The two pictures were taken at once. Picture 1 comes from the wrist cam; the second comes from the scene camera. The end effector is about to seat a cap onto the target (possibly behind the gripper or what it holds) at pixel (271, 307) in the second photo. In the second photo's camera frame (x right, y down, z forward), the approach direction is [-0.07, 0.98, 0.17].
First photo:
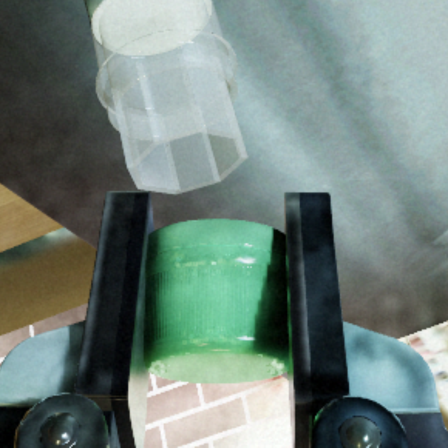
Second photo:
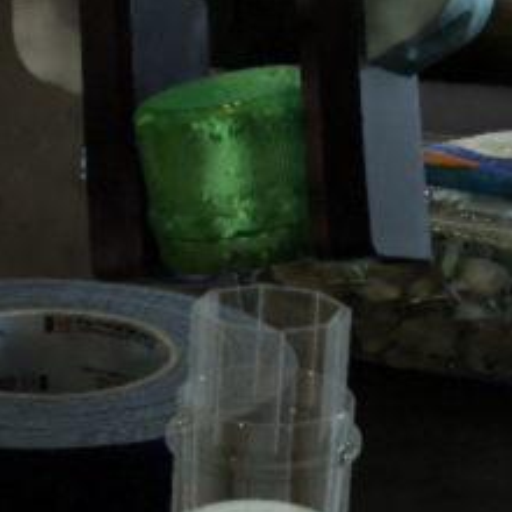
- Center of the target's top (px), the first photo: (188, 162)
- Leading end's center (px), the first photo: (216, 245)
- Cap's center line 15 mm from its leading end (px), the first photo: (217, 337)
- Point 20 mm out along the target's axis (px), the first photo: (216, 274)
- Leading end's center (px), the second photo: (261, 241)
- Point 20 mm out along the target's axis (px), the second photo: (280, 157)
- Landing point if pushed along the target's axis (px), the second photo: (256, 329)
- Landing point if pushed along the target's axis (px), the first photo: (201, 185)
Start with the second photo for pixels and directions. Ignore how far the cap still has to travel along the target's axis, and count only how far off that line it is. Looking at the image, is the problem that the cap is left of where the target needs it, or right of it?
It's left of it.
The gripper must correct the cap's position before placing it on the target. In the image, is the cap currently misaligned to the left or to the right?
To the left
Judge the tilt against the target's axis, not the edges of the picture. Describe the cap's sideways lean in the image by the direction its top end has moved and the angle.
Left, 14°
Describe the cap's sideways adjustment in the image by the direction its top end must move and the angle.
Right, 14°
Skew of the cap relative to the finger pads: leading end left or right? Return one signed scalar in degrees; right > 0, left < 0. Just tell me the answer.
-1
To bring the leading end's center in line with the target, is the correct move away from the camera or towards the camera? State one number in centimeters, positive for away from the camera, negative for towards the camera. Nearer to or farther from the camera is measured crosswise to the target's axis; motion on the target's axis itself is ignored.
+0.91
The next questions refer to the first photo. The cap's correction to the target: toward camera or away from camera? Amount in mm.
Toward camera, 9.2 mm.
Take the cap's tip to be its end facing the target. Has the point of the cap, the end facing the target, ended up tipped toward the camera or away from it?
Toward the camera
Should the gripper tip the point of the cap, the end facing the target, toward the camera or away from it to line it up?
Away from it
